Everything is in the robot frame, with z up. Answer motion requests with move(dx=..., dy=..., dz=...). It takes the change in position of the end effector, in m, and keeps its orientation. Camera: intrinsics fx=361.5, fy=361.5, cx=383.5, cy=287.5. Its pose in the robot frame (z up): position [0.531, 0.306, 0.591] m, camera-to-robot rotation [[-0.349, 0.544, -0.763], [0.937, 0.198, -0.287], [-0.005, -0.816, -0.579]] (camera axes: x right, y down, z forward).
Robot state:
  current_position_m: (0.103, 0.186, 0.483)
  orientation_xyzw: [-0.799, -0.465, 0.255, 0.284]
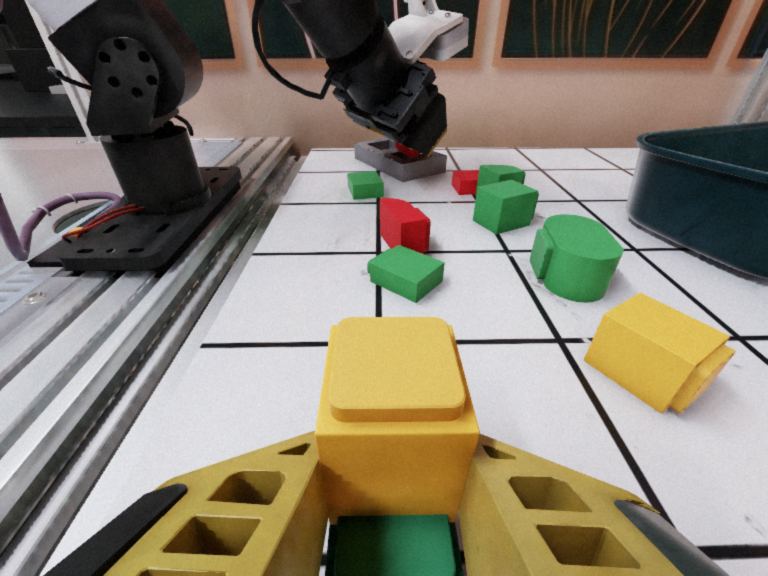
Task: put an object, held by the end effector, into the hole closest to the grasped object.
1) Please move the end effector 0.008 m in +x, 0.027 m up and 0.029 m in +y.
move(dx=0.008, dy=0.029, dz=0.027)
